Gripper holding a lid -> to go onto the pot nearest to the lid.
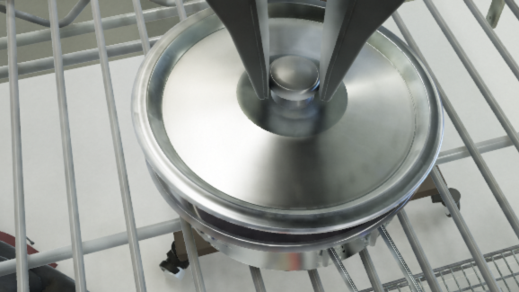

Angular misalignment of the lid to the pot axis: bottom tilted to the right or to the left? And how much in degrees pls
left, 5 degrees
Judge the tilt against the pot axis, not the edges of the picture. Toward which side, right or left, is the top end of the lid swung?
right
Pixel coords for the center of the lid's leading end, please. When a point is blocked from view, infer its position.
[291, 104]
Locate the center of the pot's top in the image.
[289, 120]
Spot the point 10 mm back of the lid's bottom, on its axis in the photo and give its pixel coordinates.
[293, 80]
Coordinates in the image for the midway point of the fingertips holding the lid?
[296, 93]
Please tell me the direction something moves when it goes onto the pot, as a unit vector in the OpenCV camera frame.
[-0.01, 0.44, 0.90]
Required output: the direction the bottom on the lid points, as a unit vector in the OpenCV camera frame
[-0.10, 0.44, 0.89]
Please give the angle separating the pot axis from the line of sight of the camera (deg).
43 degrees
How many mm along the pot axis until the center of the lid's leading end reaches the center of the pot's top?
7 mm
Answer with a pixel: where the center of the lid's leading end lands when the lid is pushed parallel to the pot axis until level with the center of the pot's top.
[292, 119]
